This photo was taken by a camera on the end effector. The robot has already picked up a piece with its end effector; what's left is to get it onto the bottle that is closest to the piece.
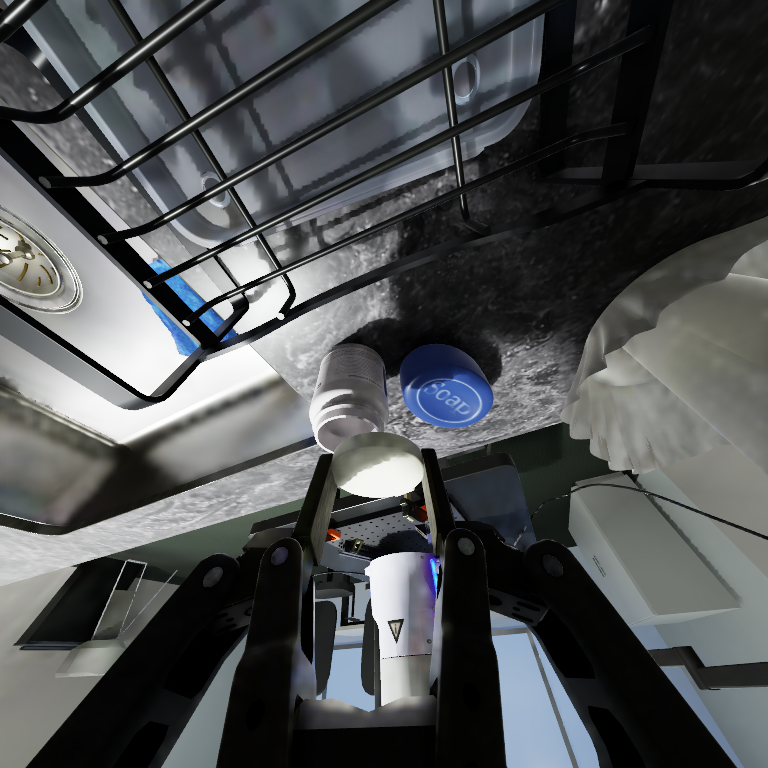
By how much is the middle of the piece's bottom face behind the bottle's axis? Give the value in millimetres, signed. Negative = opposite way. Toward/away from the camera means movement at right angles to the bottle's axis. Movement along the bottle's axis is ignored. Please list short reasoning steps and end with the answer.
Leading end at (377, 460), bottle at (348, 437)
Gap along the axis ≈ 20.0 mm
Pushed straight on, it lands at (376, 428)
Its miss has a component of 9.8 px toward the viewer
Scale that way ≈ 1.13 px/mm
Offset = 9.8 / 1.13 = 8.7 mm
So: -8.7
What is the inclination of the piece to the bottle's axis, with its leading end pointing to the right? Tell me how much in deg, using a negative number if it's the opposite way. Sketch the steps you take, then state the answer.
Leading end at (377, 460)
10 mm back along its center line: (377, 480)
If it were straight, that would be at (378, 480)
The difference has a component of 0.9 px to the left
At about 2.21 px/mm, that's 0.9 / 2.21 = 0.4 mm
Its rear end leans asin(0.4 / 10) = 2° that way, so its leading end points to the right
So: +2
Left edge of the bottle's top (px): (314, 437)
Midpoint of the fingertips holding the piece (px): (378, 462)
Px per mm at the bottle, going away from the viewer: 1.1
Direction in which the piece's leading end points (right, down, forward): [-0.01, -0.62, 0.78]
